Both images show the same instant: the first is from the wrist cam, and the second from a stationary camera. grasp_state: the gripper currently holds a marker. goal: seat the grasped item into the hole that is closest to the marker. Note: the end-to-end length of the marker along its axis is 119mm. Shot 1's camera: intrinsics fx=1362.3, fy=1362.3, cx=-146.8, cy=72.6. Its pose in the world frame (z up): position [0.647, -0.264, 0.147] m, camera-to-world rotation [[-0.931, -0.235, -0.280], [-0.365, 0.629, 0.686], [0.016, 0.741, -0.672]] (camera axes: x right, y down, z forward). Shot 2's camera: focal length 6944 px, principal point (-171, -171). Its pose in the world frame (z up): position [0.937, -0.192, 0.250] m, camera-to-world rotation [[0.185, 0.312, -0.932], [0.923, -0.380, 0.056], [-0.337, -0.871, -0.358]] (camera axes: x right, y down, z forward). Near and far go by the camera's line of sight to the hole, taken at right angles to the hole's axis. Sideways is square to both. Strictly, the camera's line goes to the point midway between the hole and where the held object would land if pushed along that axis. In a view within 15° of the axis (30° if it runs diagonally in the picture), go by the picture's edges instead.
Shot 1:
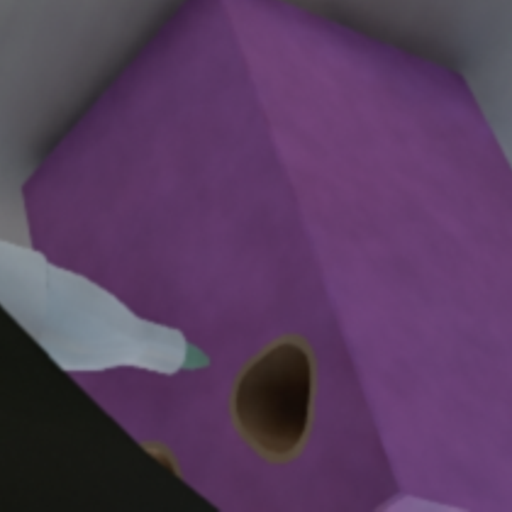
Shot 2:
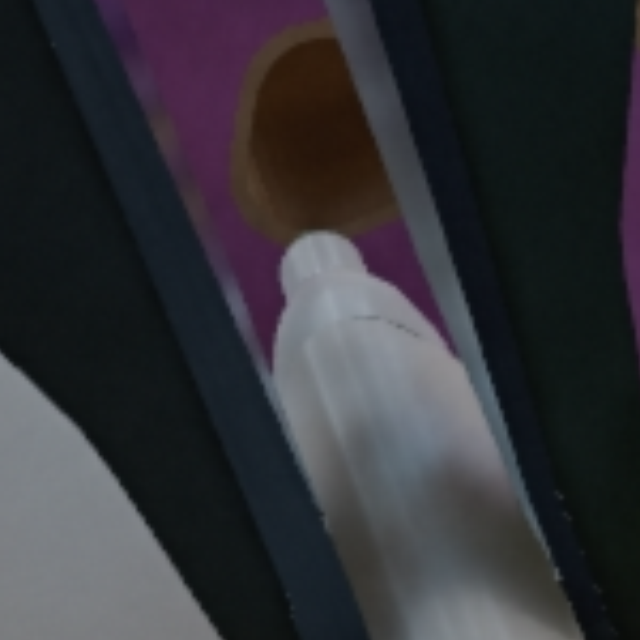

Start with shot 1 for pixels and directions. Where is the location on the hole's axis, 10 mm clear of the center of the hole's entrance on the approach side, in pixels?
(208, 379)

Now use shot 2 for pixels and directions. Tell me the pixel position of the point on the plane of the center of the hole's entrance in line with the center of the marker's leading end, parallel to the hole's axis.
(275, 148)

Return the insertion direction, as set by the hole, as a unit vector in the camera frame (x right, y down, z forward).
[-0.09, -0.35, 0.93]

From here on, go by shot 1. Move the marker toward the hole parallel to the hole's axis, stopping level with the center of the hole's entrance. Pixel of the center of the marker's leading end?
(299, 387)

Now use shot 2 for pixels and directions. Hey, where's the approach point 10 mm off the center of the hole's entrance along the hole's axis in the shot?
(366, 200)

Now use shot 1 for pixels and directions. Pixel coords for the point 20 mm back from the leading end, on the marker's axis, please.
(61, 321)

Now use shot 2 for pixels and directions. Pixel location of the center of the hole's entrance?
(341, 135)

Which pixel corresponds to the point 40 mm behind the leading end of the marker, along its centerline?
(418, 527)

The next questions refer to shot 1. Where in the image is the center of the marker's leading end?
(207, 361)

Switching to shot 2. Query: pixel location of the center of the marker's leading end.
(308, 237)

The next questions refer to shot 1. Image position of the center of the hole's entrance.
(274, 397)

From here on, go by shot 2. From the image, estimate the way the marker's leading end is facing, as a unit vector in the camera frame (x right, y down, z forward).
[-0.09, -0.35, 0.93]

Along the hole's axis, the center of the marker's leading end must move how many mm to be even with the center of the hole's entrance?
13.7 mm
